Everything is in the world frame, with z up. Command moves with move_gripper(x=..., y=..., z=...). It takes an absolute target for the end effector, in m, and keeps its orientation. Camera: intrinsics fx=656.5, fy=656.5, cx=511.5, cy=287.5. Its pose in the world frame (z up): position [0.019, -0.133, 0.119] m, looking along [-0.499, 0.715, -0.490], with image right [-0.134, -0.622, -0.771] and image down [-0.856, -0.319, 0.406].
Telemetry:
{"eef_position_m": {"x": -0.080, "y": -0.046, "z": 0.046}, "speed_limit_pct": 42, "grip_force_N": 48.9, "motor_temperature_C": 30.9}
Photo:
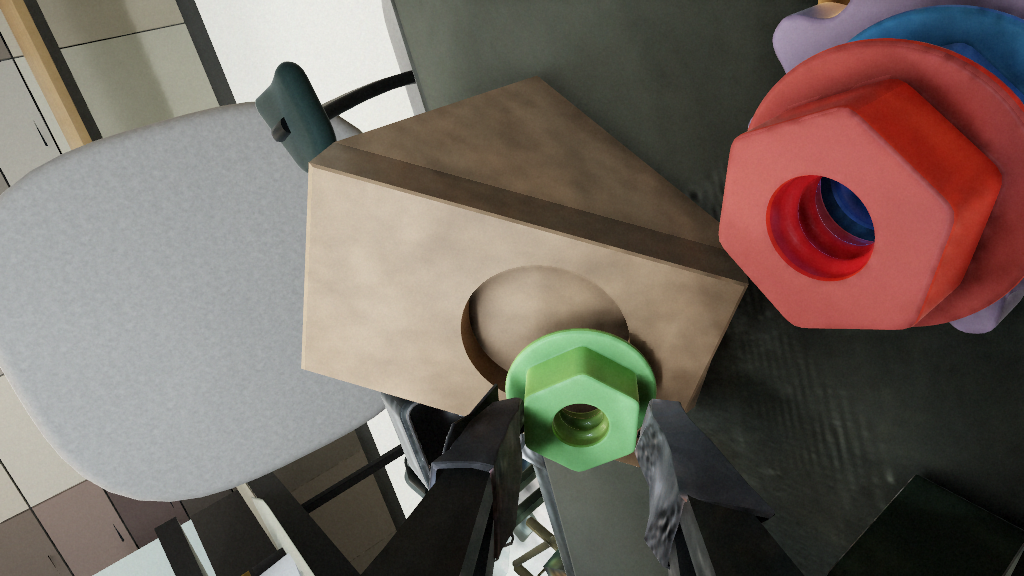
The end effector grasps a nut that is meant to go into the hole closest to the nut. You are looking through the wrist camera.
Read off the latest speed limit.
42%
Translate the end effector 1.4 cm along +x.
move_gripper(x=-0.066, y=-0.046, z=0.046)
